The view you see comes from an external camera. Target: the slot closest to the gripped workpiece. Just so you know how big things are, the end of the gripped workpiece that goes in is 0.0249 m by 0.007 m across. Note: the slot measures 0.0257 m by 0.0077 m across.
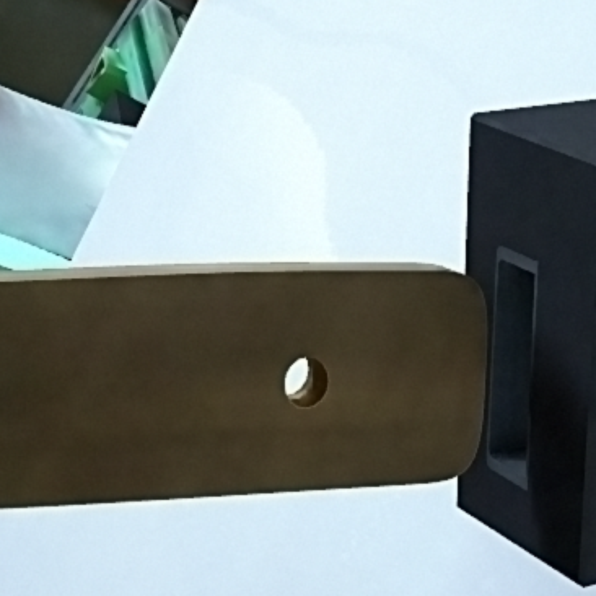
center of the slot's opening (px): (511, 367)
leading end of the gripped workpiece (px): (473, 370)
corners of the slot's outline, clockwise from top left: (496, 256), (535, 274), (525, 477), (488, 455)
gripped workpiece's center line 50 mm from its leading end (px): (42, 387)
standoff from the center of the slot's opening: 6.0 mm
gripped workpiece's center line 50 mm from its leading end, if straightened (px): (69, 455)
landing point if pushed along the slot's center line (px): (514, 362)
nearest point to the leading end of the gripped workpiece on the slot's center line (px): (469, 376)

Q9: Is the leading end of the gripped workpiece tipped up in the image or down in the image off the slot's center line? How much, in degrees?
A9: down, 9°

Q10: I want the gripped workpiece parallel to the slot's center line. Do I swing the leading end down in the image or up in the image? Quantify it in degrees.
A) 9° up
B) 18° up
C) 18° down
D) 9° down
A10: A

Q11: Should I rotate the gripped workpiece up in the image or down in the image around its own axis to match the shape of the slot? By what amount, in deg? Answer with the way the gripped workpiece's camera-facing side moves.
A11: down, 7°

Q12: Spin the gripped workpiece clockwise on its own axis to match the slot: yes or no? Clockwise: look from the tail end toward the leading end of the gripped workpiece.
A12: yes

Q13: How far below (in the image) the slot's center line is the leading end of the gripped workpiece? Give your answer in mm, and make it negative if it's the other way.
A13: -0.5

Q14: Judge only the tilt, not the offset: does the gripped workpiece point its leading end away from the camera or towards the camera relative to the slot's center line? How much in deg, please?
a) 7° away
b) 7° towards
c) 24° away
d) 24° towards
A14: b

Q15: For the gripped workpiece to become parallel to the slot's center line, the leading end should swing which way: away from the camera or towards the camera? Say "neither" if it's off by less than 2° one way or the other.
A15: away
